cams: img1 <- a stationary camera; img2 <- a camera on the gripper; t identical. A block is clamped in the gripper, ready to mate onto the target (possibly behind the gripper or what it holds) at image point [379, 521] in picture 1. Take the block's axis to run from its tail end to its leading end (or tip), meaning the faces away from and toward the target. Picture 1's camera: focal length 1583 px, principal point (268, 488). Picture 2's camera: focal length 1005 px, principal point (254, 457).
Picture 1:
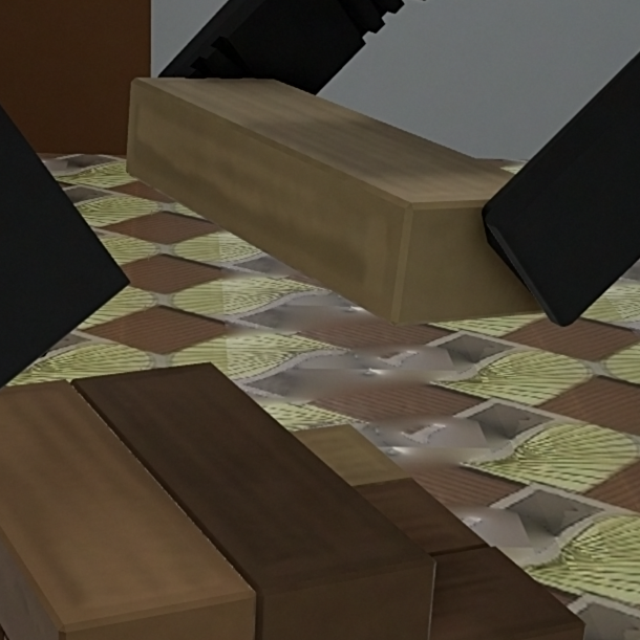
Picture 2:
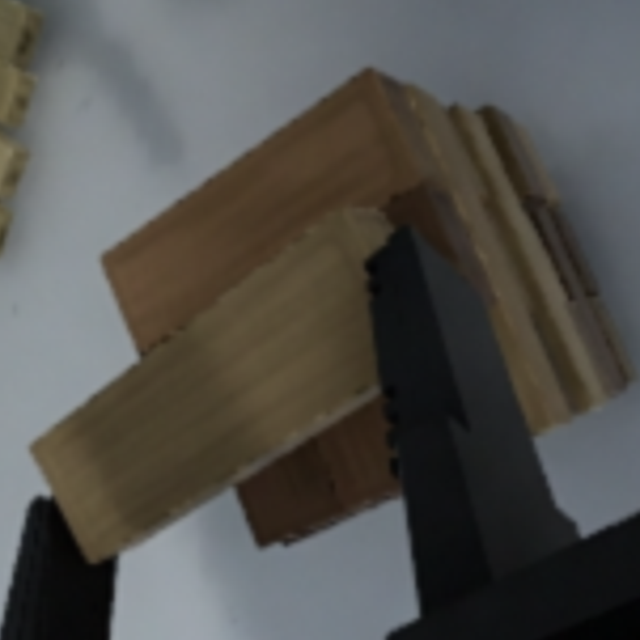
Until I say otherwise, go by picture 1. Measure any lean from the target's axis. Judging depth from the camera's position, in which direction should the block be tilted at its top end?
Toward the camera's position

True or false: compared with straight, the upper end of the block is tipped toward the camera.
False

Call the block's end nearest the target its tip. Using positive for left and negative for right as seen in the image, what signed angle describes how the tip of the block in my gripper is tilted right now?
3°

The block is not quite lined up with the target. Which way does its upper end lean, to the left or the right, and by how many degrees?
To the right, 3°

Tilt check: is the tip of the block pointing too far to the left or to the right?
left

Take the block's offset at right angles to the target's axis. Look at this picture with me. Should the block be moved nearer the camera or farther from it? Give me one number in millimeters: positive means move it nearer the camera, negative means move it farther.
-2.7 mm

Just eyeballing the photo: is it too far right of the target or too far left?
It's too far left.

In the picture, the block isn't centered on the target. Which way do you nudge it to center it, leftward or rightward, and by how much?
Rightward, 10.0 mm
